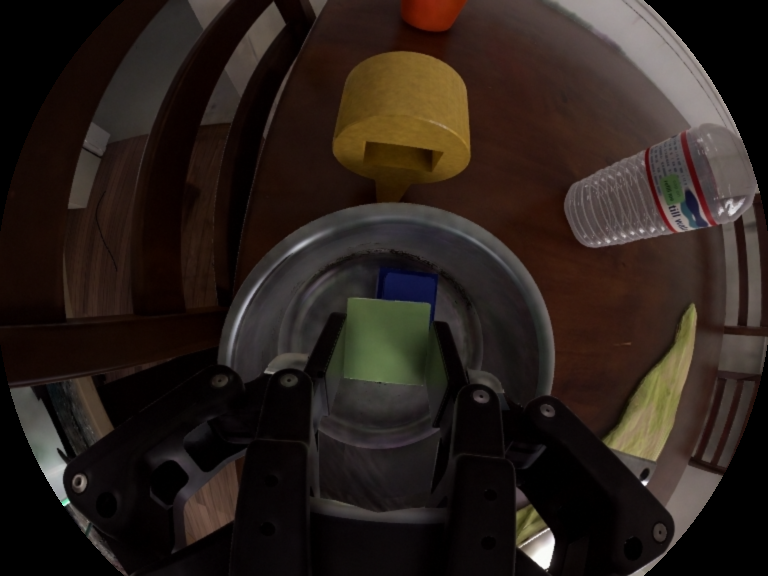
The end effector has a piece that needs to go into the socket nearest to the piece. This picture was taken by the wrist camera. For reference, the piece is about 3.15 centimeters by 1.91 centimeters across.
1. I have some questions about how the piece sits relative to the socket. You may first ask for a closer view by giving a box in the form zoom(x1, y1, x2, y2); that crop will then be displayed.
zoom(190, 10, 550, 370)
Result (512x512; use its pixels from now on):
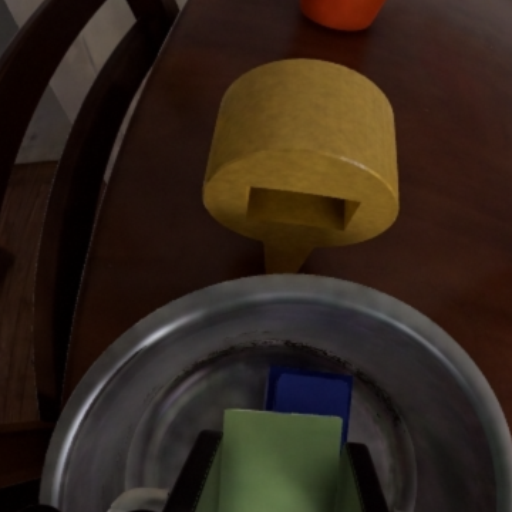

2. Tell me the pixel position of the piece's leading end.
(285, 413)

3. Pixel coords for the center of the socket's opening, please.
(299, 209)

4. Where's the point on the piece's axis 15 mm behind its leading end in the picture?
(281, 464)

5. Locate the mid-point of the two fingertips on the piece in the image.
(281, 462)

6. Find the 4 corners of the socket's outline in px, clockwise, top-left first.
(246, 186), (361, 202), (344, 230), (245, 218)

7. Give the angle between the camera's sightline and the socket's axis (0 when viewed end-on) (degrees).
61

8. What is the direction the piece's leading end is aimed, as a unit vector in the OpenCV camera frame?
[0.07, -1.00, 0.03]

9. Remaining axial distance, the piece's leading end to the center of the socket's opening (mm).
61.3 mm

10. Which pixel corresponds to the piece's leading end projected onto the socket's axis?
(283, 413)

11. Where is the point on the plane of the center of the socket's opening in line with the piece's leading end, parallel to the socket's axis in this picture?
(301, 217)

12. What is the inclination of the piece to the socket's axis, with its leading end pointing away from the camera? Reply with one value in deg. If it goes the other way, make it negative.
0

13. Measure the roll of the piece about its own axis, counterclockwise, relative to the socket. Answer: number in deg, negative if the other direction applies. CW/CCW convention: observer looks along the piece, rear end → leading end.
11

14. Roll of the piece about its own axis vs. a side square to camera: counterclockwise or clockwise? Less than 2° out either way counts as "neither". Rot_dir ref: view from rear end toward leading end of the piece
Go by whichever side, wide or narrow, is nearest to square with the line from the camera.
counterclockwise

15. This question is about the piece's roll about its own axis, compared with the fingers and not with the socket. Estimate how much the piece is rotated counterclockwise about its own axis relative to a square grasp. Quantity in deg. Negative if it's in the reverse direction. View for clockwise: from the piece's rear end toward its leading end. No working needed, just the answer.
6

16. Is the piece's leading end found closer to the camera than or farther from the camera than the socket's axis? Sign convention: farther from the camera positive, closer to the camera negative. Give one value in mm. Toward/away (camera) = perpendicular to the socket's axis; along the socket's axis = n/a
4.9

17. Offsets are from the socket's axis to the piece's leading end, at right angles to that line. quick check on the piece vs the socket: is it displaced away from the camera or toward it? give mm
away from the camera, 4.9 mm

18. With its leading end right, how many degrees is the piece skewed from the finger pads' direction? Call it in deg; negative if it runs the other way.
-2
